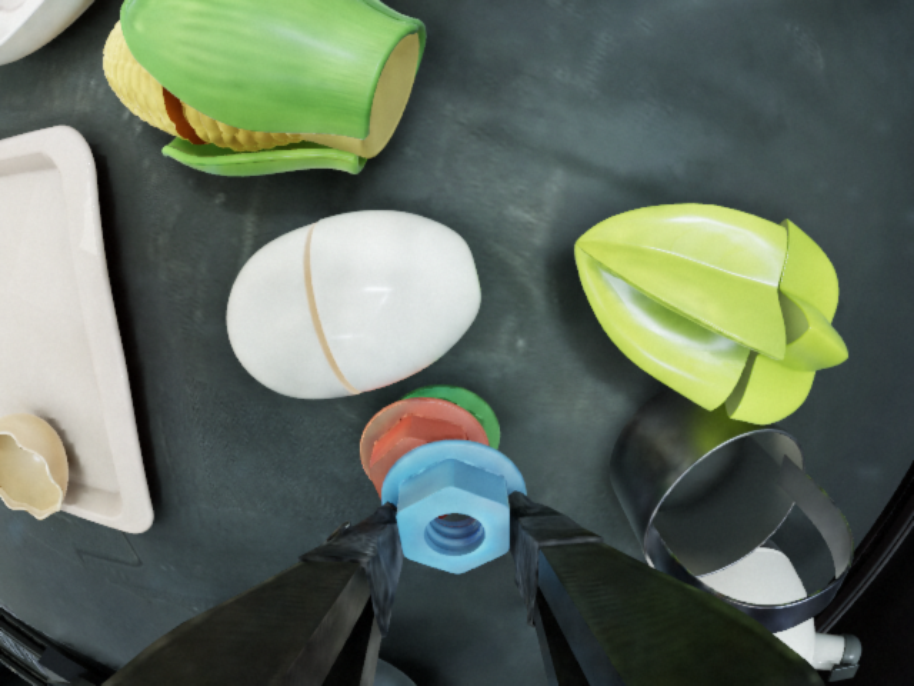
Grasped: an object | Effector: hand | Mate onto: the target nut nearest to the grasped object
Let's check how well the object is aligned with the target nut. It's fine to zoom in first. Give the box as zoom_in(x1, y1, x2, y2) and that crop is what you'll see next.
zoom_in(360, 350, 620, 610)
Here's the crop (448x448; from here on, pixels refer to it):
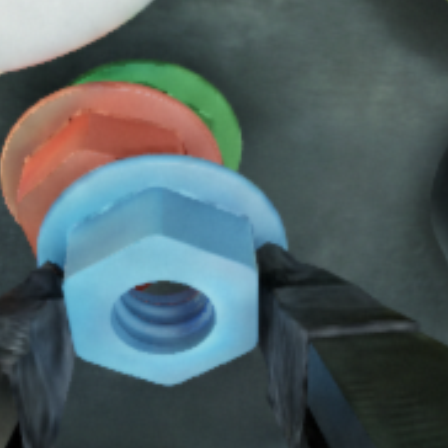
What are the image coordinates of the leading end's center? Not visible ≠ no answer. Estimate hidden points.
x=162, y=254
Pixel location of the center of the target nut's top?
x=109, y=229
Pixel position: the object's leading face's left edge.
x=38, y=249
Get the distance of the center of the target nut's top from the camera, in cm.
10.9 cm
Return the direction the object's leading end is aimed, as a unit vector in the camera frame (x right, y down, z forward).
[-0.02, -0.33, 0.94]
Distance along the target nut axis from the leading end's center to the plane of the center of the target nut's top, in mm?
3 mm
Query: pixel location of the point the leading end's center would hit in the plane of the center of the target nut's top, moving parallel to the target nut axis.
x=161, y=242
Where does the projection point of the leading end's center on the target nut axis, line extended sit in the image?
x=108, y=241
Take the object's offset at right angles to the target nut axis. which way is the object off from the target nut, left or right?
right
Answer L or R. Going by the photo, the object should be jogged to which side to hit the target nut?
L
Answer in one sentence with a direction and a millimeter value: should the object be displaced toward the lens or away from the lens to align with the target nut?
It should be displaced 2 mm toward the lens.
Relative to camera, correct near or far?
Near
